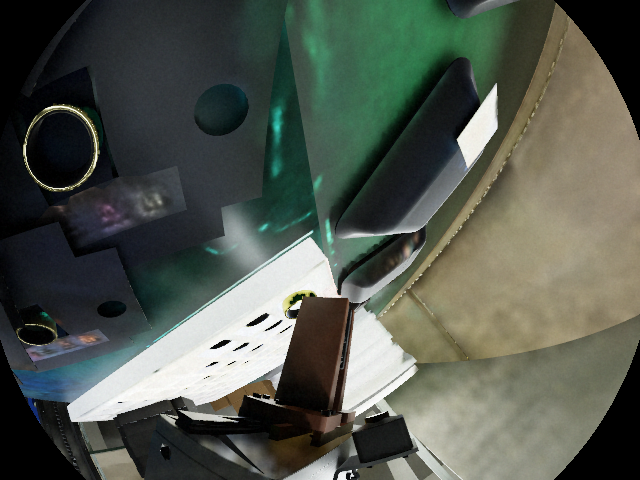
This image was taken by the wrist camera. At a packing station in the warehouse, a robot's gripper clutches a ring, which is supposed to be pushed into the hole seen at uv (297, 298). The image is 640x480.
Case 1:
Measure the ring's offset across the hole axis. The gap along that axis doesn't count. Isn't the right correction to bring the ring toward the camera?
No
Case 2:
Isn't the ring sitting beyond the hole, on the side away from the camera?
No
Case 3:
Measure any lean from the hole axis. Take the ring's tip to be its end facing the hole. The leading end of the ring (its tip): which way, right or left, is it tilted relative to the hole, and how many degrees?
Right, 9.4°
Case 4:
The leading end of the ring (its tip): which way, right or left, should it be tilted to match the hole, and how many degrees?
Left, 9.4°
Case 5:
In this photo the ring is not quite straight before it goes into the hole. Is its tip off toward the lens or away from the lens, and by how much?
Away from the lens, 13.9°
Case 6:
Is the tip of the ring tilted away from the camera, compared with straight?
Yes
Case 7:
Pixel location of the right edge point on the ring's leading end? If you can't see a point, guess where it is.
(315, 292)
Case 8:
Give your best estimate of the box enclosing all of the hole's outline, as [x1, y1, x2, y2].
[275, 281, 316, 312]
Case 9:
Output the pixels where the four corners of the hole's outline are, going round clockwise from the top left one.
(275, 305), (310, 281), (316, 291), (287, 312)
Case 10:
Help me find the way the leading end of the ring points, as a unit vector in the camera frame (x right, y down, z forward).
[-0.38, -0.65, 0.66]
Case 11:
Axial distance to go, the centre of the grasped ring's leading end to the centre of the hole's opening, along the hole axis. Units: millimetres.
5.9 mm
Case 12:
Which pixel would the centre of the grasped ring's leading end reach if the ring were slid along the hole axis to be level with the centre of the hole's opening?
(294, 293)
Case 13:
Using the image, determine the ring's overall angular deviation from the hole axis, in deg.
16.8
